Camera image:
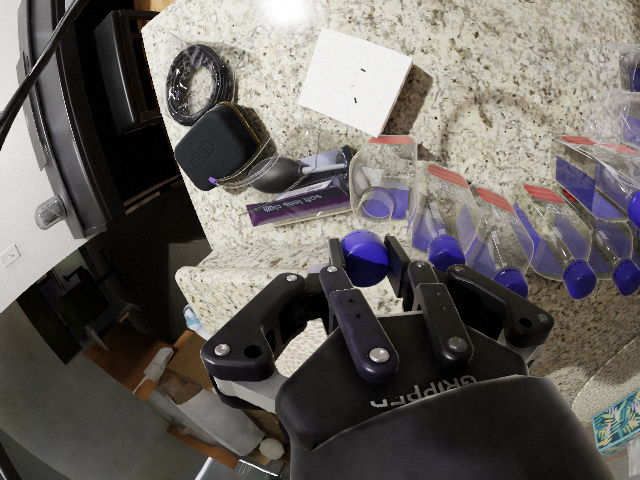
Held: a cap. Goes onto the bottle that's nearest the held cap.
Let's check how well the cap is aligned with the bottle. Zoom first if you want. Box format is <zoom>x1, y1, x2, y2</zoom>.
<zoom>300, 160, 440, 300</zoom>
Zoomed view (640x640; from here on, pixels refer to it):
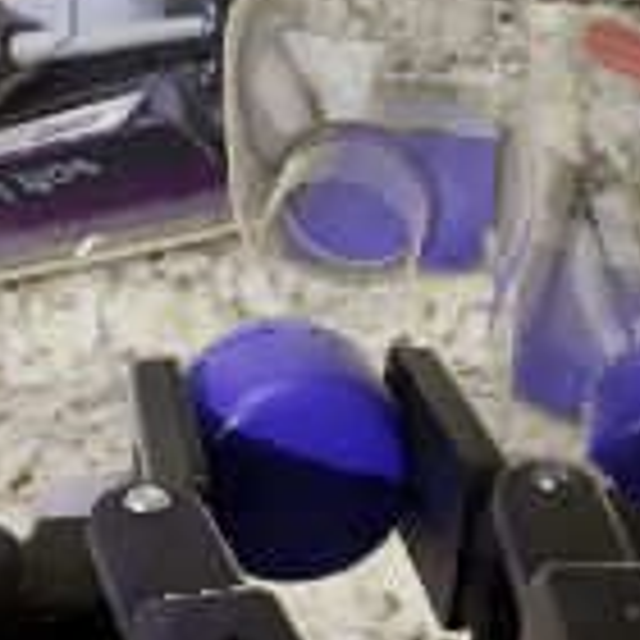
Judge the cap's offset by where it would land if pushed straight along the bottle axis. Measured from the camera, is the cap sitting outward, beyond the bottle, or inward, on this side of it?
Outward
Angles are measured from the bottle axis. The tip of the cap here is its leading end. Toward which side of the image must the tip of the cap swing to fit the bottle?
Right
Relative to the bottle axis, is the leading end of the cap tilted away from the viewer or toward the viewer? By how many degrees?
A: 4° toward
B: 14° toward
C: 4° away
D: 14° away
D
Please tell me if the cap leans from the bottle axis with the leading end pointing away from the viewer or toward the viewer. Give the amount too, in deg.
14° away
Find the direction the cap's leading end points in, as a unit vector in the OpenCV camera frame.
[-0.05, -0.40, 0.92]
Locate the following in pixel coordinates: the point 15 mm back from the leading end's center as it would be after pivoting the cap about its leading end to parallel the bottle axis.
(252, 486)
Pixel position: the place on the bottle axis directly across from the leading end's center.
(292, 370)
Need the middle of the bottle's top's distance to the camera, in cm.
20.0 cm
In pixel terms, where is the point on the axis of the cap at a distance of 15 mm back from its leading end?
(297, 473)
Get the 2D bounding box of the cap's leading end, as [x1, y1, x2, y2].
[165, 318, 384, 518]
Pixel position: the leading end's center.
(276, 422)
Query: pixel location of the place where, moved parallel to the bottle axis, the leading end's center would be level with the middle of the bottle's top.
(321, 301)
